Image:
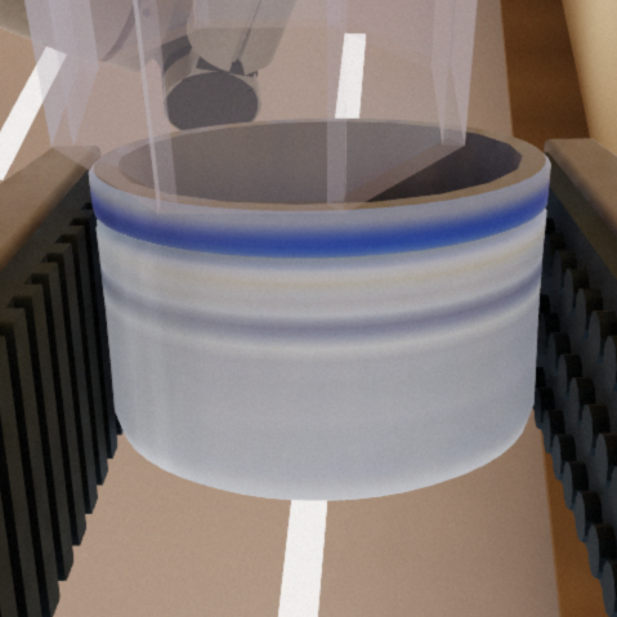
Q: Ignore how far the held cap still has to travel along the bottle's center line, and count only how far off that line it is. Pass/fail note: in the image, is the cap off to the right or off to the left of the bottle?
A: Off to the right
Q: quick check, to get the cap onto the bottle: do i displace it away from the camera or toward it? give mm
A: toward the camera, 5 mm
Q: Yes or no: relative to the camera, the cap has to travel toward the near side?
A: Yes
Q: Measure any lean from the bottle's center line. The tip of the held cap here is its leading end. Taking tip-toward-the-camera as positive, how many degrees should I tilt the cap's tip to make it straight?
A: 19 degrees
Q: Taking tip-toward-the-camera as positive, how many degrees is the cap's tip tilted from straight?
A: -19 degrees
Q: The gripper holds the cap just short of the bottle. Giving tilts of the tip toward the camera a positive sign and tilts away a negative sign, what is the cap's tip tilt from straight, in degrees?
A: -19°
